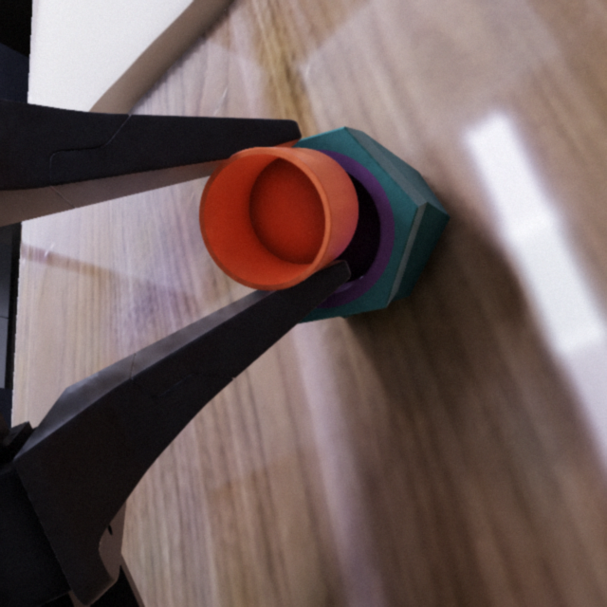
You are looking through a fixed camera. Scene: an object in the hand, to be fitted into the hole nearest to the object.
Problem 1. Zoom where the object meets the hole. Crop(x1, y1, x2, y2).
crop(200, 40, 520, 360)
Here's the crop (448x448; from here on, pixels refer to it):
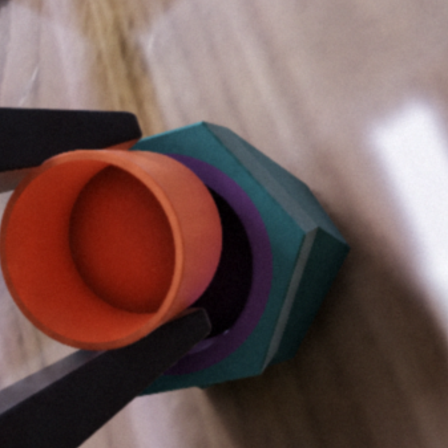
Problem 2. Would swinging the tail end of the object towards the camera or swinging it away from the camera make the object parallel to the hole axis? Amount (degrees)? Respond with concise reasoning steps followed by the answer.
If it were straight, the object would be seen about 17° from end-on
It's seen about 19° from end-on
Its tail end leans 19 - 17 = 2° away from the camera, so its leading end points towards the camera
Answer: towards, 2°
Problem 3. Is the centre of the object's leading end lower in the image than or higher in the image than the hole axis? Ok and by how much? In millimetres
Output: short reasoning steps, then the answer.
Leading end at (142, 236), hole at (161, 267)
Gap along the axis ≈ 1.6 mm
Pushed straight in, it lands at (145, 236)
Its miss has a component of 34.6 px up in the image
Scale that way ≈ 5.82 px/mm
Offset = 34.6 / 5.82 = 5.9 mm
Answer: higher, 5.9 mm
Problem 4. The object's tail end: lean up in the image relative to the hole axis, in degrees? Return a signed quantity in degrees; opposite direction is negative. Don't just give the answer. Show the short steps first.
Leading end at (142, 236)
20 mm back along its center line: (100, 249)
If it were straight, that would be at (103, 246)
The difference has a component of 2.2 px down in the image
At about 6.8 px/mm, that's 2.2 / 6.8 = 0.3 mm
Its tail end leans asin(0.3 / 20) = 1° that way, so its leading end points up in the image
Answer: -1
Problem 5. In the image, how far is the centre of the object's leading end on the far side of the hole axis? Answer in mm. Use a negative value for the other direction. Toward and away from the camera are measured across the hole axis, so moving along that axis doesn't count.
1.1
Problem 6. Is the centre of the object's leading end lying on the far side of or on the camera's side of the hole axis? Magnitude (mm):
far side, 1.1 mm
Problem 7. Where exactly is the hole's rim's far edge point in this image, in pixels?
(79, 292)
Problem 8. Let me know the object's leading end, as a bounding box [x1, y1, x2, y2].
[66, 151, 223, 318]
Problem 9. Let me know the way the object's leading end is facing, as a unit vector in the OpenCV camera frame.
[0.31, -0.24, 0.92]
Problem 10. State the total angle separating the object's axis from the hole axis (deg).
2°
